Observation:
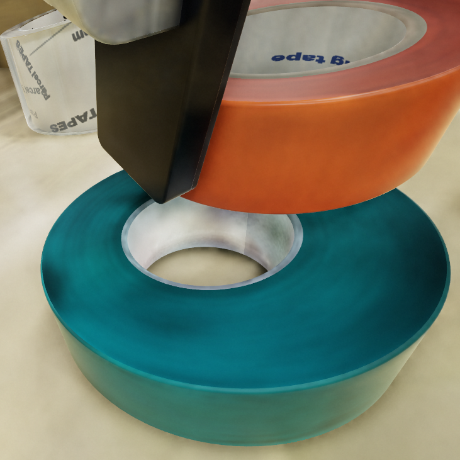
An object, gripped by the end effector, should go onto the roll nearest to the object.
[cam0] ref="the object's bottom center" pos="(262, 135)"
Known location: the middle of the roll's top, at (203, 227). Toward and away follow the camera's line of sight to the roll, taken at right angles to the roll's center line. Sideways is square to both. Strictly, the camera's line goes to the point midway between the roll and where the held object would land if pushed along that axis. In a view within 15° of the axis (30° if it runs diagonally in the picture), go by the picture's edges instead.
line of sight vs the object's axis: 62°
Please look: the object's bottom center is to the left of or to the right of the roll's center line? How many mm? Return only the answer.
9.9 mm right
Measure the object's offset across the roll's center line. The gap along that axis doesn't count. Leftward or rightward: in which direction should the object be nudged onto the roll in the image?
Leftward
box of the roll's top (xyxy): [38, 145, 450, 389]
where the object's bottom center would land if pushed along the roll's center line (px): (256, 180)
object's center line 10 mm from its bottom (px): (273, 86)
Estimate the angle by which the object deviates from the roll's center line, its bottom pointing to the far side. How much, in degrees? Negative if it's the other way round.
3
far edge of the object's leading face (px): (261, 84)
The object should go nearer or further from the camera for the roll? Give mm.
Nearer, 17.8 mm.
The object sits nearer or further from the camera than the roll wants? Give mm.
Further, 17.8 mm.
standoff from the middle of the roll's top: 10.8 mm
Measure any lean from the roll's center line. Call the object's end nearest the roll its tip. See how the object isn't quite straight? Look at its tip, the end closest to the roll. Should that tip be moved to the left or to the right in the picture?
Right
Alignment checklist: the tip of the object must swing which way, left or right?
right
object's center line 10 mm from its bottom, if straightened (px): (268, 86)
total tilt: 6°
